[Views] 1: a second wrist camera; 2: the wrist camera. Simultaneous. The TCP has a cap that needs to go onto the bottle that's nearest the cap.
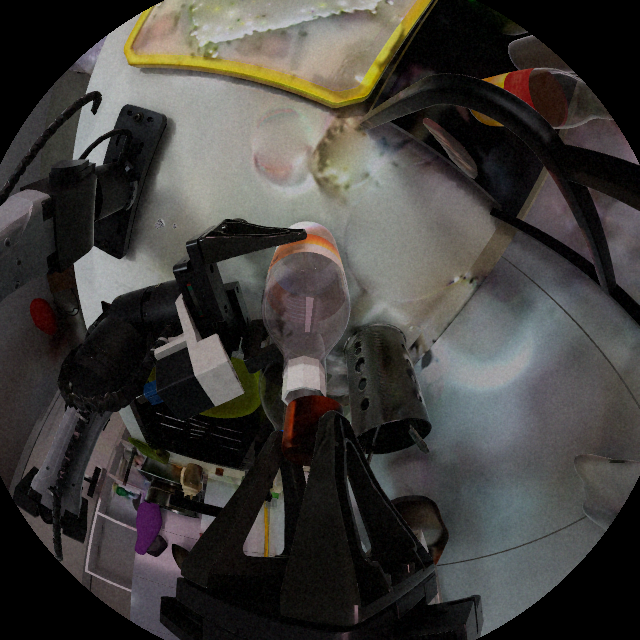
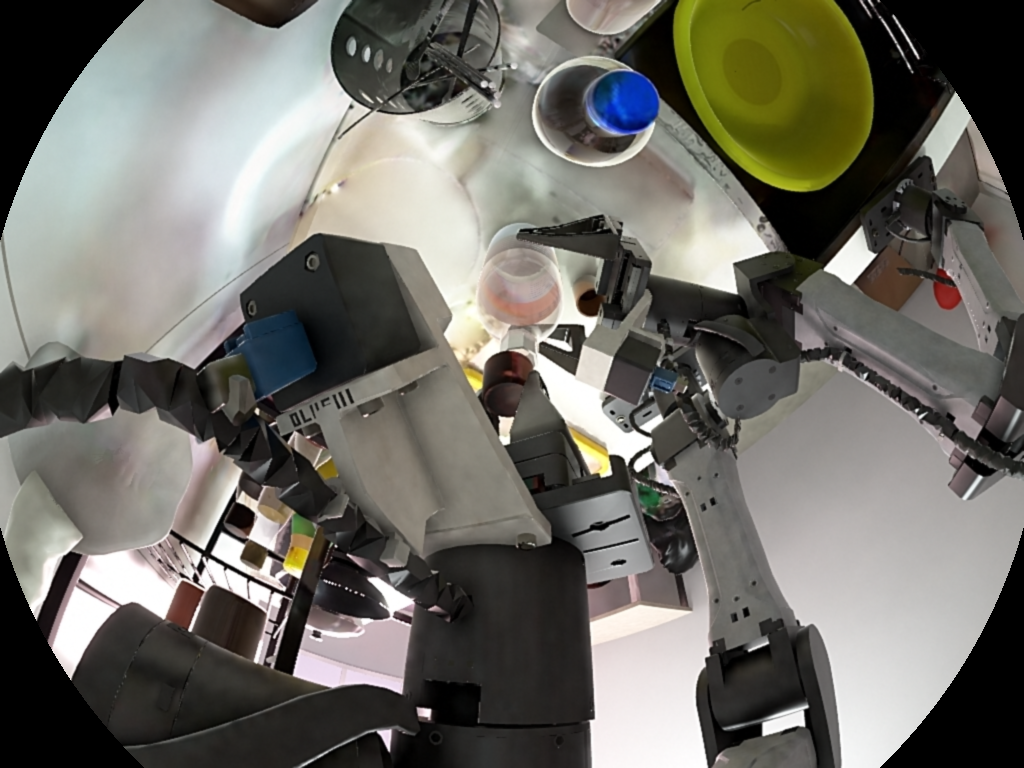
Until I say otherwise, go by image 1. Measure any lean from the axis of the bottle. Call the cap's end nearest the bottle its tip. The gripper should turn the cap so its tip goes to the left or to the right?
So the tip goes to the left.
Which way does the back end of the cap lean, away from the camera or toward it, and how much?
Toward the camera, 4 degrees.
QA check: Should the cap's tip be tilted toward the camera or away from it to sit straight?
The tip should be tilted 4° toward the camera.
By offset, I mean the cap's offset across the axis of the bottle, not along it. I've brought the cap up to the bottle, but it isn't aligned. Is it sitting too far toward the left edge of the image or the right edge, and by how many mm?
The right edge, 5 mm
